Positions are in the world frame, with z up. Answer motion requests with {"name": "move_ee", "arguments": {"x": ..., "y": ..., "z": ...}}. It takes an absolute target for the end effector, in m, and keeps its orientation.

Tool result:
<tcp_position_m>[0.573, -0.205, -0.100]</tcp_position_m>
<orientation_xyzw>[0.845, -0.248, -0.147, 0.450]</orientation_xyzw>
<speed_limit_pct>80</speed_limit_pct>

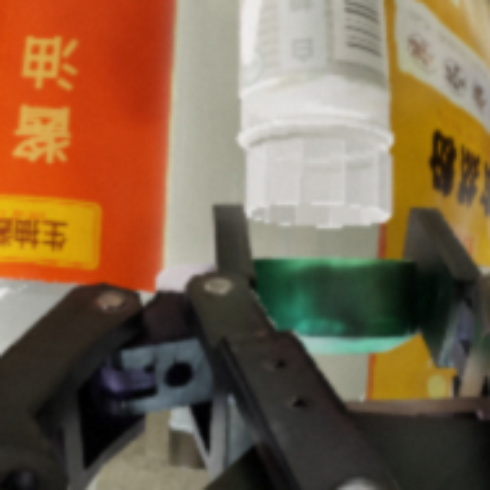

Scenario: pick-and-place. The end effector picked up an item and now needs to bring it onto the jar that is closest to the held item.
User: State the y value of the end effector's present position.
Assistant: -0.205 m
